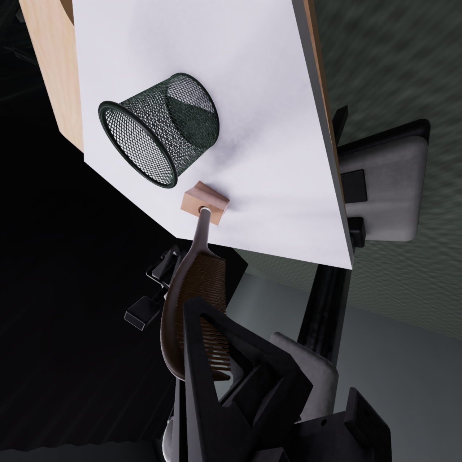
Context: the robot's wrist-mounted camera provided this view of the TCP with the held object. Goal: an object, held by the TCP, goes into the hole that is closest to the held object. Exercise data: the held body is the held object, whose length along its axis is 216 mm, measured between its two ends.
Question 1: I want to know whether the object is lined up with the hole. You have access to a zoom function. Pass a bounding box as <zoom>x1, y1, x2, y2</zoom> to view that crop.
<zoom>170, 160, 270, 260</zoom>
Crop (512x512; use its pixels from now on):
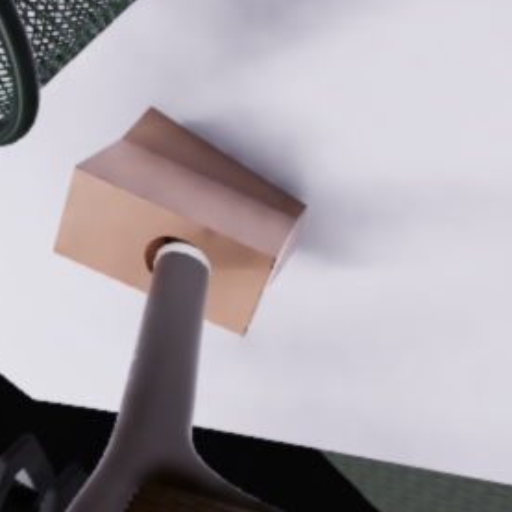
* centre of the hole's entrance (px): (177, 264)
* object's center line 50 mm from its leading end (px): (170, 335)
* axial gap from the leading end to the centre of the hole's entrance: 11.8 mm
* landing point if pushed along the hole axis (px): (194, 248)
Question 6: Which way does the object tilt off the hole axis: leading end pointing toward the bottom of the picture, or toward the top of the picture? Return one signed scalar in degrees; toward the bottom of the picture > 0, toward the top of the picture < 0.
-5
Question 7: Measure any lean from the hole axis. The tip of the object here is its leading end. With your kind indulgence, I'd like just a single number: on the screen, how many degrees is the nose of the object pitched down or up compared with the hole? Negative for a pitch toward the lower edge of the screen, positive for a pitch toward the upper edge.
+5°
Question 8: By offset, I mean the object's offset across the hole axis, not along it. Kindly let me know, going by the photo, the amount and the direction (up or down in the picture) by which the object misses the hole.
Up, 6.6 mm
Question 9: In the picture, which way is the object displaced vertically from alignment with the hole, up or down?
Up
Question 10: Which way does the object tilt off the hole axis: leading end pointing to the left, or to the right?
left
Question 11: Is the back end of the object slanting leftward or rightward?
It slants rightward.
